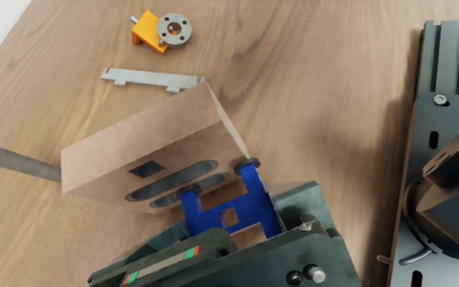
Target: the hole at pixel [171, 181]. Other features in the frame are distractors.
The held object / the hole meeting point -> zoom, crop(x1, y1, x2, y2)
crop(70, 17, 340, 287)
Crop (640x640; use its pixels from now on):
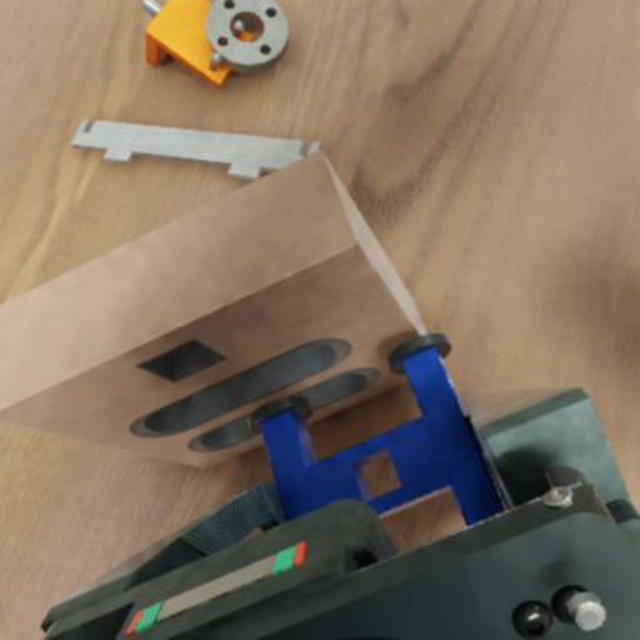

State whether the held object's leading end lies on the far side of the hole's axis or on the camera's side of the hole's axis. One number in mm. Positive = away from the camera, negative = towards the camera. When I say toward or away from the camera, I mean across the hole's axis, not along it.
-19.9

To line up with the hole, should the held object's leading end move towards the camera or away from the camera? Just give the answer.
Away

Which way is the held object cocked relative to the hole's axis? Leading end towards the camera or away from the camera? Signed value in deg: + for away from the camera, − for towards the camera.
-1

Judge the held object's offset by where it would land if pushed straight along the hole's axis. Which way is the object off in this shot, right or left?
It's off to the right.

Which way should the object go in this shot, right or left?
It should go left.

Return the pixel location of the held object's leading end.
(347, 380)

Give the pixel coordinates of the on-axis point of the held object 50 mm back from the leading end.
(398, 527)

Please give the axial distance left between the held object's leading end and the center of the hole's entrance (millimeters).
15.7 mm

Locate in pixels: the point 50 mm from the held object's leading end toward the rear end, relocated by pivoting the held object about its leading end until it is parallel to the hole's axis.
(396, 528)

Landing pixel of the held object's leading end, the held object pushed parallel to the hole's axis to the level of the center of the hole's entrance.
(334, 340)
